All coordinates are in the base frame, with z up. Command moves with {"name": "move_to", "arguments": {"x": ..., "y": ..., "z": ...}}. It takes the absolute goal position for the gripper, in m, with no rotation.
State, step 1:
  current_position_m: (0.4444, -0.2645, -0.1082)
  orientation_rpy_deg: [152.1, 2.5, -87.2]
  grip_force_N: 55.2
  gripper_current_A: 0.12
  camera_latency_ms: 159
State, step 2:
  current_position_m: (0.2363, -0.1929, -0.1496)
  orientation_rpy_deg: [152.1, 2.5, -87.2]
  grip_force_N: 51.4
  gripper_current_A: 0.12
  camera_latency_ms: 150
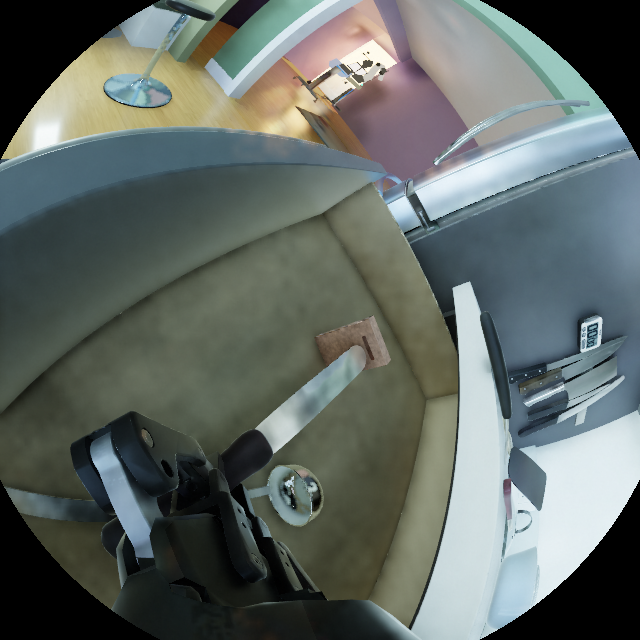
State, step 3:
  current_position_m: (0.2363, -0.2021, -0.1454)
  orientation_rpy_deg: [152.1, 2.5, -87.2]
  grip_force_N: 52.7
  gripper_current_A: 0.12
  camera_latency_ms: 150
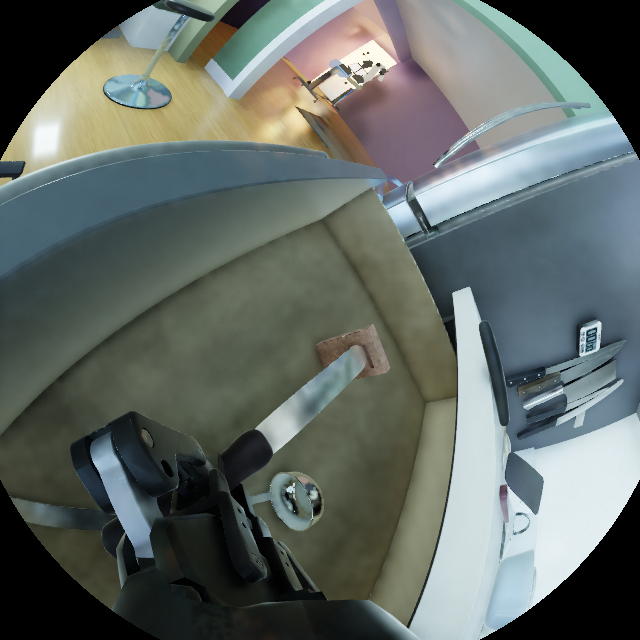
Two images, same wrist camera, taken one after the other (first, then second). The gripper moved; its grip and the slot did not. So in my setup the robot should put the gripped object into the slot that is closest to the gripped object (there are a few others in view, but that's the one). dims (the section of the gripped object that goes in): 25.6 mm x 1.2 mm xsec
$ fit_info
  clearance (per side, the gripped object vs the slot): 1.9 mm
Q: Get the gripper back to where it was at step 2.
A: {"name": "move_to", "arguments": {"x": 0.2363, "y": -0.1929, "z": -0.1496}}
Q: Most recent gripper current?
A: 0.12 A
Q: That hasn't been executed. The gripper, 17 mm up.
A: {"name": "move_to", "arguments": {"x": 0.2363, "y": -0.2021, "z": -0.1284}}
